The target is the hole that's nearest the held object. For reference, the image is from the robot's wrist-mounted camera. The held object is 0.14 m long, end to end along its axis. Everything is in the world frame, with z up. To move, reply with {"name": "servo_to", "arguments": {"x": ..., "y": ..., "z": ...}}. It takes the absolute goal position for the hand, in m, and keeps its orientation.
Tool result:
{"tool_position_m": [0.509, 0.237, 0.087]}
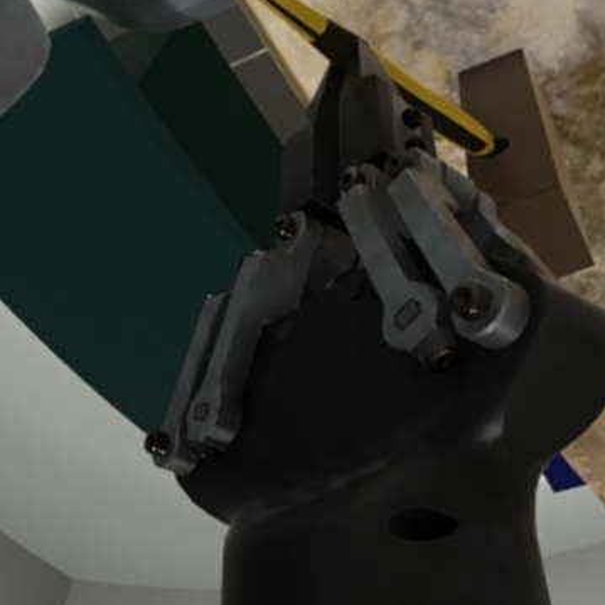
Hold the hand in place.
{"name": "servo_to", "arguments": {"x": 0.509, "y": 0.237, "z": 0.087}}
